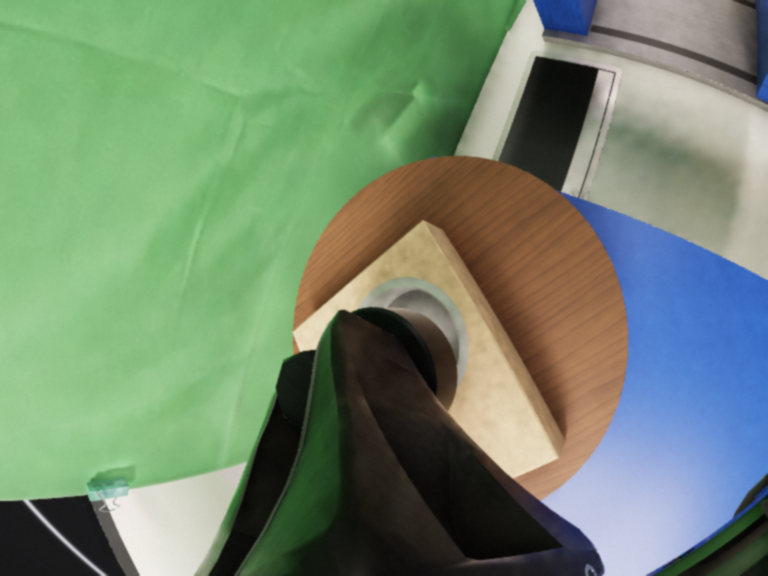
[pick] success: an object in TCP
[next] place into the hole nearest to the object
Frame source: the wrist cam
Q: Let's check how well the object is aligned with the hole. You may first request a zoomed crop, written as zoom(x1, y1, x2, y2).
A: zoom(260, 220, 550, 510)
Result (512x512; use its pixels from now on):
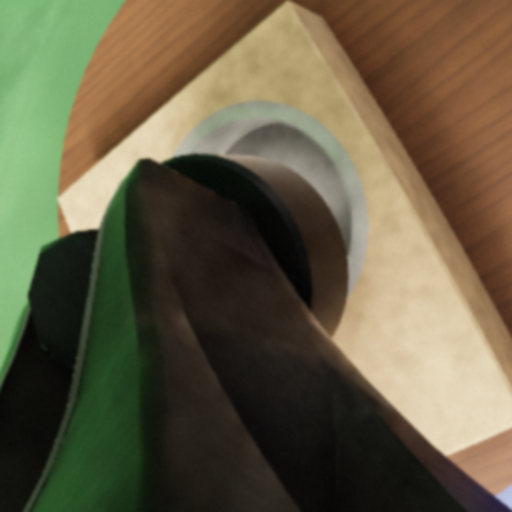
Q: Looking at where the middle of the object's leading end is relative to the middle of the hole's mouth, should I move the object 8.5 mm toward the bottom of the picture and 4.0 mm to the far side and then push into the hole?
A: Not yet. That move goes the wrong way. Shift the object 8.5 mm toward the top of the picture and 4.0 mm to the far side. Then push it straight in.
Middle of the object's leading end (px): [245, 269]
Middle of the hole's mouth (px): [252, 223]
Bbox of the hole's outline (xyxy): [169, 117, 351, 328]
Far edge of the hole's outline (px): [170, 239]
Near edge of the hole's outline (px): [349, 204]
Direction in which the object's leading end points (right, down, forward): [0.56, 0.06, 0.82]
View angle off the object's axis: 33 degrees
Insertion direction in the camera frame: [0.56, 0.07, 0.82]
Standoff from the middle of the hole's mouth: 11.8 mm
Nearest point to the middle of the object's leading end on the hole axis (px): [219, 227]
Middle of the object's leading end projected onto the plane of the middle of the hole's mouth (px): [276, 262]
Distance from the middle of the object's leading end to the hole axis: 9.4 mm
